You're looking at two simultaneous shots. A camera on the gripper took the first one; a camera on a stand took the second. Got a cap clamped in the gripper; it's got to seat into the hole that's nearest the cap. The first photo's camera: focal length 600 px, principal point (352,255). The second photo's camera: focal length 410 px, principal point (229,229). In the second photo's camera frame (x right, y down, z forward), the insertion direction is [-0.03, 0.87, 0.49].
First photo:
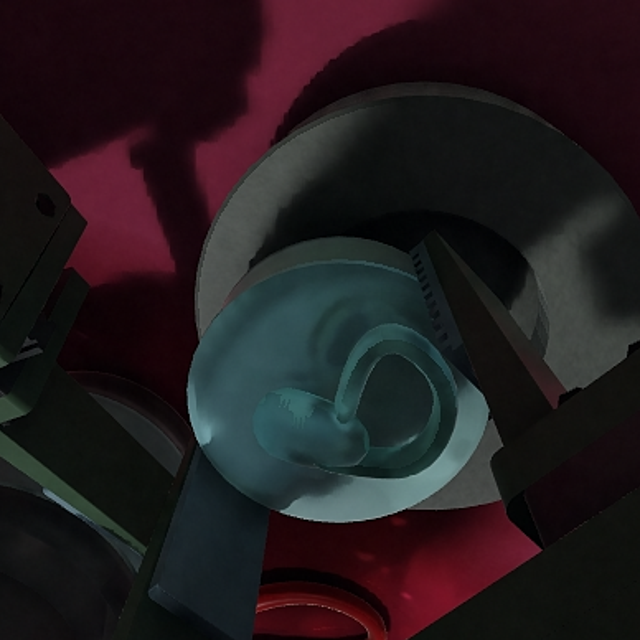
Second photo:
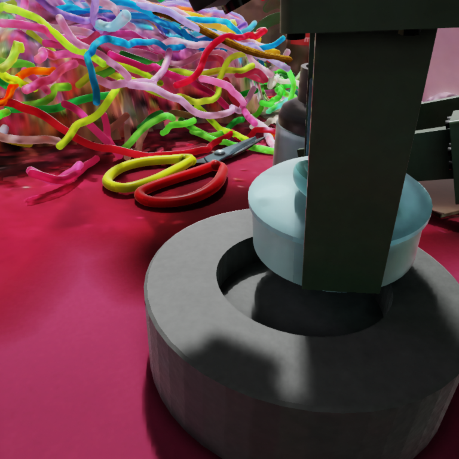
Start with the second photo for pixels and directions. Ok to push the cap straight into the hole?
Not yet. Swing the cap's tail end 3° to the right and 6° further from the camera, pivoting on its leading end. Move the cap 9 mm to the left and 18 mm nearer to the camera. Then slide it straight in.
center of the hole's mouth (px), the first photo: (418,331)
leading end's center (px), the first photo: (339,353)
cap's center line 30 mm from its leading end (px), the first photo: (340,426)
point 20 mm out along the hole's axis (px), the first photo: (418,373)
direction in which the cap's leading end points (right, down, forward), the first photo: [-0.02, -0.35, 0.94]
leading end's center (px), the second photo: (331,240)
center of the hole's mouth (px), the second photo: (302,274)
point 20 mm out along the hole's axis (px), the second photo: (309,229)
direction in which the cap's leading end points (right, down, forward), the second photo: [0.05, 0.83, 0.56]
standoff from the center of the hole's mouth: 7 mm
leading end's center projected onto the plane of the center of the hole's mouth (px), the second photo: (328,254)
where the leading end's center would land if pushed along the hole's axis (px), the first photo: (343,340)

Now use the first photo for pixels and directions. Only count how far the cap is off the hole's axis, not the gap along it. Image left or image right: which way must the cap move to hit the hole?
Image right

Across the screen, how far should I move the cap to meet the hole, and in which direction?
19 mm to the right

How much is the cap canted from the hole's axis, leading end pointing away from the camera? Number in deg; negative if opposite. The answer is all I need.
1

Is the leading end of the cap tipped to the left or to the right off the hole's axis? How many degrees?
left, 7°

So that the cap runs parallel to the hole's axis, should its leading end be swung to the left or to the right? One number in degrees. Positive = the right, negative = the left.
7
